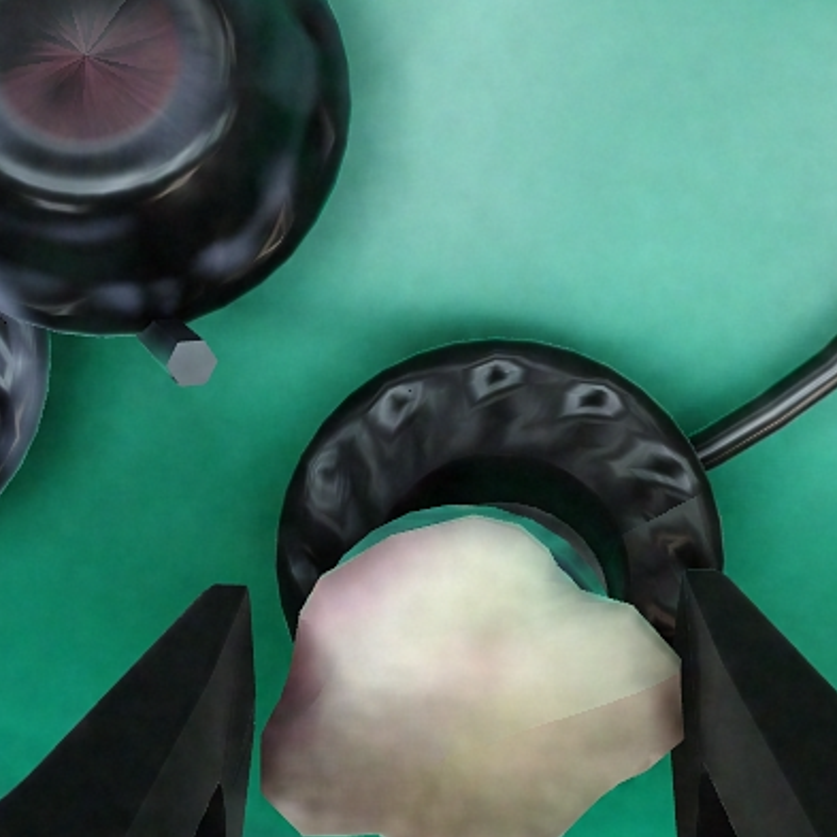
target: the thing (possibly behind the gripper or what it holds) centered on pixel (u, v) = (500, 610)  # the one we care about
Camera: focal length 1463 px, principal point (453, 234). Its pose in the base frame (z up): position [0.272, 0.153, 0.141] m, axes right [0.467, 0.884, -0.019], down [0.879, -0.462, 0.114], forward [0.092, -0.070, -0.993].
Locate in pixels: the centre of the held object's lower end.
(463, 654)

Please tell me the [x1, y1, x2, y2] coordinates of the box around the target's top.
[388, 501, 612, 717]

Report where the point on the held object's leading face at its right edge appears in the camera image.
(620, 655)

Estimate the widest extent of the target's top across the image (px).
226

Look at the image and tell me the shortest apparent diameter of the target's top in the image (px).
215

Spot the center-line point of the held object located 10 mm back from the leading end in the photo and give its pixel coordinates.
(460, 715)

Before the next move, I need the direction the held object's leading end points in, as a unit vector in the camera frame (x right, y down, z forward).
[0.03, -0.17, 0.99]

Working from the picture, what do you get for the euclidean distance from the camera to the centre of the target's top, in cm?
12.5 cm

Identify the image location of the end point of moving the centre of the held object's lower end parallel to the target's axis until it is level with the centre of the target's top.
(463, 632)

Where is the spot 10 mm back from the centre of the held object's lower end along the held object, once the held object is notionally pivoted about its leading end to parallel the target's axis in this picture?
(461, 708)

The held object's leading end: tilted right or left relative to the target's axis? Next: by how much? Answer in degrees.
0 deg

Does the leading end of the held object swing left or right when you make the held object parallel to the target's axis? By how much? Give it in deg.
0 deg

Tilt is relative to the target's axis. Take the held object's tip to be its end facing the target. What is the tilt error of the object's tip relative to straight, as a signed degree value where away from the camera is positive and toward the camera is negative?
-3°

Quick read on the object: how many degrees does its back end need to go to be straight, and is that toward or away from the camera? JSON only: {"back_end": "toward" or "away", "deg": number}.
{"back_end": "toward", "deg": 3}

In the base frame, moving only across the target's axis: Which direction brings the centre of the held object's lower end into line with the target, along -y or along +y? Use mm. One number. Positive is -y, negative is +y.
-3.6

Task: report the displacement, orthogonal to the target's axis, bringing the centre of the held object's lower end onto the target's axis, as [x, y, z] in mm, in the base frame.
[-0.3, 3.6, 0.0]

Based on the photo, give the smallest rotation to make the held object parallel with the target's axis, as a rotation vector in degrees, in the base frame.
[-2, -3, 0]

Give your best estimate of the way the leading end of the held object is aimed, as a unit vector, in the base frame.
[-0.05, 0.03, -1.00]

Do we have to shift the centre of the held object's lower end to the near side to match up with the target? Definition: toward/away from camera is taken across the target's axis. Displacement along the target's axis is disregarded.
yes
